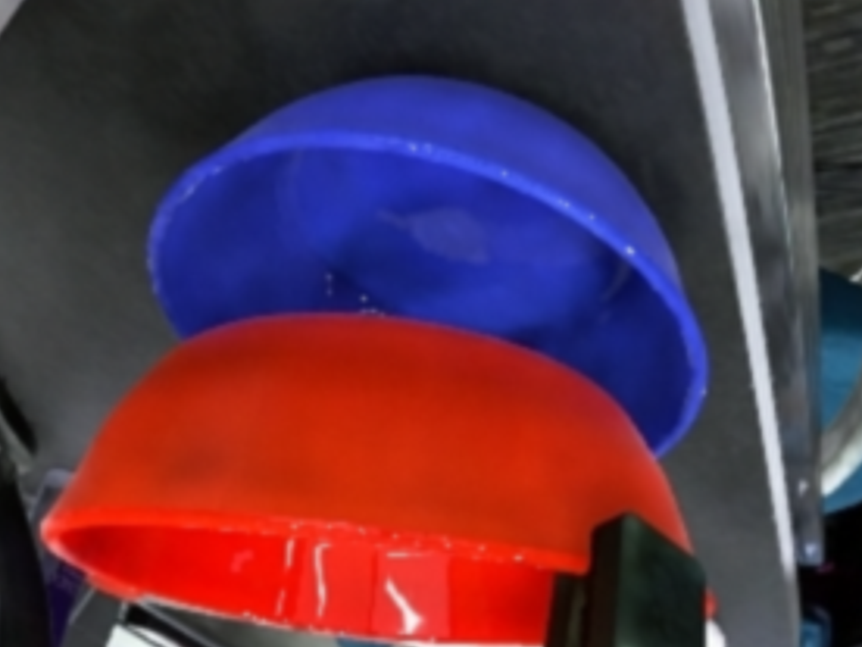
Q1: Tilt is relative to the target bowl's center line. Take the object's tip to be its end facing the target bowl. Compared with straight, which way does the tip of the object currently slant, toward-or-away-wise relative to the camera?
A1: Toward the camera
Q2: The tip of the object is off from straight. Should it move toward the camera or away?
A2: away
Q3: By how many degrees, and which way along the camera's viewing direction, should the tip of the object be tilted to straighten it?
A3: 7° away from the camera
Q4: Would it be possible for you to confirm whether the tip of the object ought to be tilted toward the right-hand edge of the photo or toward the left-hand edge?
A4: It ought to be tilted toward the right-hand edge.
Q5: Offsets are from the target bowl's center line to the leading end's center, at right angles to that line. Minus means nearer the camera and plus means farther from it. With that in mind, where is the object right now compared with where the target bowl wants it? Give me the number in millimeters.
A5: -6.3 mm
